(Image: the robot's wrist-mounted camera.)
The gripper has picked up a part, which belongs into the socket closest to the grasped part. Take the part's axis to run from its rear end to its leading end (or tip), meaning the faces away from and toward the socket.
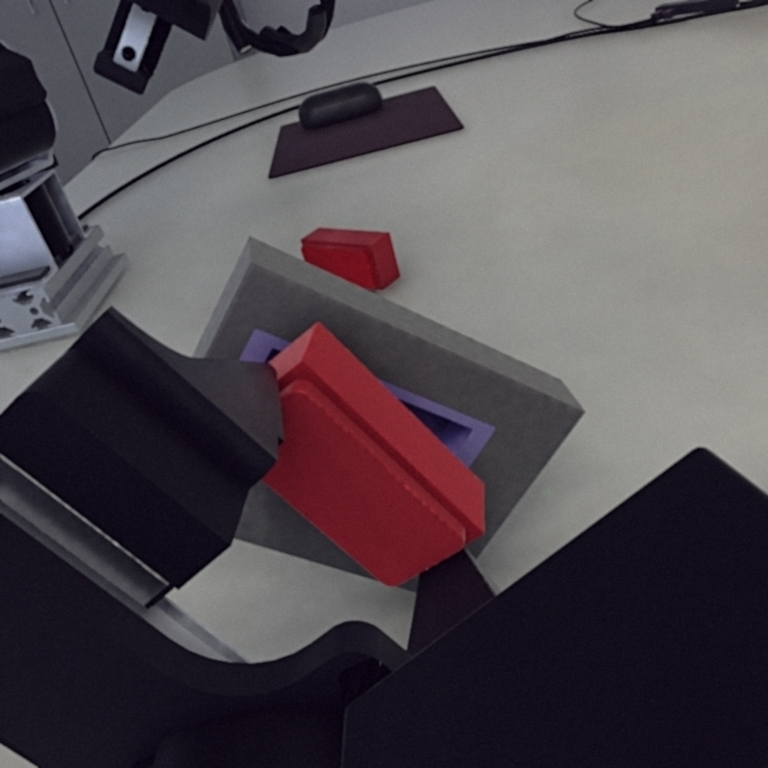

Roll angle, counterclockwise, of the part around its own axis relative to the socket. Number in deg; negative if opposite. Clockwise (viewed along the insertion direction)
-17.9

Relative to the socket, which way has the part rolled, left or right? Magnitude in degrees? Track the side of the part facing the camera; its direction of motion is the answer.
Right, 17.9°

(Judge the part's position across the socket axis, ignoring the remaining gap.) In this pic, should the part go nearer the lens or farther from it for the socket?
Farther

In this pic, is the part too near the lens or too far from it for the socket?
Too near

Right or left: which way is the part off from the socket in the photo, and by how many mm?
Right, 2.7 mm

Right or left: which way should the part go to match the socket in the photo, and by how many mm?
Left, 2.7 mm

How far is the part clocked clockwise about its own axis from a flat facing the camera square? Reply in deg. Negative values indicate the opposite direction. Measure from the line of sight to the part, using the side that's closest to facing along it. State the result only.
35.7

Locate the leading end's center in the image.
[361, 438]

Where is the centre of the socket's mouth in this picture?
[351, 436]

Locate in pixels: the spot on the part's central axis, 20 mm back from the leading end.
[350, 486]

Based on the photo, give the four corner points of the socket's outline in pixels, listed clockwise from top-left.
[272, 347], [473, 429], [418, 511], [221, 443]

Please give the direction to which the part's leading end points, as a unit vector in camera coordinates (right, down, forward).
[0.11, -0.52, 0.85]

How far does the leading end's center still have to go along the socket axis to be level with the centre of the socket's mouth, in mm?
14.0 mm

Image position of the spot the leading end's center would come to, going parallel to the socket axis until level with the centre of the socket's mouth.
[354, 410]
